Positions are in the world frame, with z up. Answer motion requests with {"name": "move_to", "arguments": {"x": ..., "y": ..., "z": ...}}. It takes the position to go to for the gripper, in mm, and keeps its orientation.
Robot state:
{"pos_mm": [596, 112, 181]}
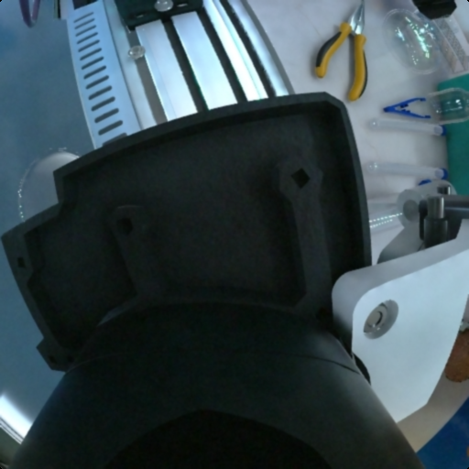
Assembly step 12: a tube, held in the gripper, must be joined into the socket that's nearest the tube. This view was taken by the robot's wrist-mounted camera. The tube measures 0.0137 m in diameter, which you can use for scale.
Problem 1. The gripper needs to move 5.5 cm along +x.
{"name": "move_to", "arguments": {"x": 651, "y": 112, "z": 181}}
